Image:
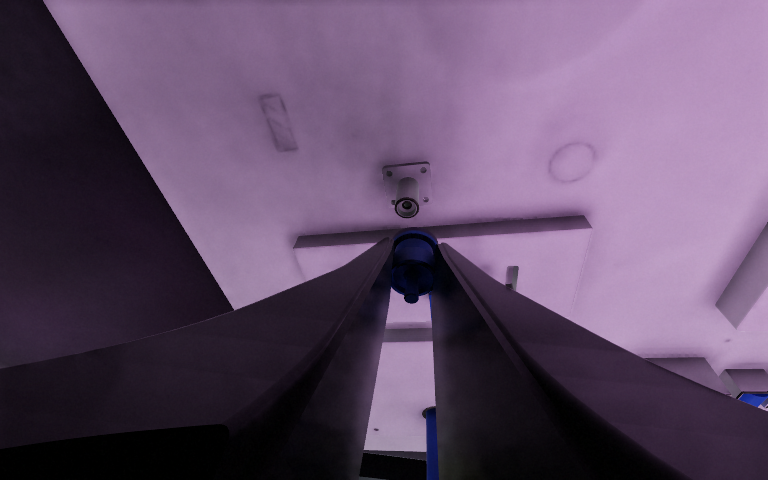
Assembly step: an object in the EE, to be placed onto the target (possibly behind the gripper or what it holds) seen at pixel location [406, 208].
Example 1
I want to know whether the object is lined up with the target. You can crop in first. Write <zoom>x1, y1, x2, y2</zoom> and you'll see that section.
<zoom>350, 130, 540, 320</zoom>
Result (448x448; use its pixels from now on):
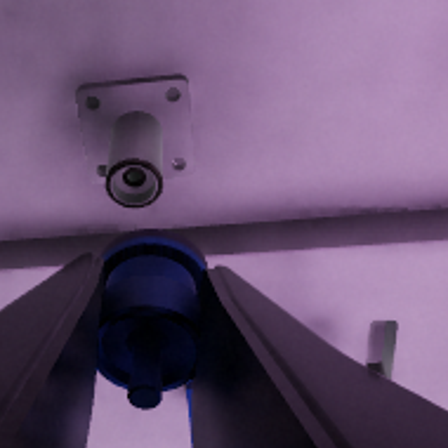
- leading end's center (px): (151,273)
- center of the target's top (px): (133,185)
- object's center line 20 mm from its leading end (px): (145,384)
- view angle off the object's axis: 37.3°
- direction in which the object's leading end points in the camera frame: [0.10, -0.59, 0.80]
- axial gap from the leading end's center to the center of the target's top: 17.7 mm
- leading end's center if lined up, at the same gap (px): (129,261)
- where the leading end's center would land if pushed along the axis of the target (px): (153,196)

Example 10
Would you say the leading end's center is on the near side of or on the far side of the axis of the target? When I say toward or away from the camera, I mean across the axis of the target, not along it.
far side

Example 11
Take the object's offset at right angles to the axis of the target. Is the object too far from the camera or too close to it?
Too far from the camera, by 1.7 mm.

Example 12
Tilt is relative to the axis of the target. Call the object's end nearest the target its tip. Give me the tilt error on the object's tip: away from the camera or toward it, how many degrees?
Away from the camera, 1.6°

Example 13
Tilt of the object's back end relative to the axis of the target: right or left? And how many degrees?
left, 1.2°
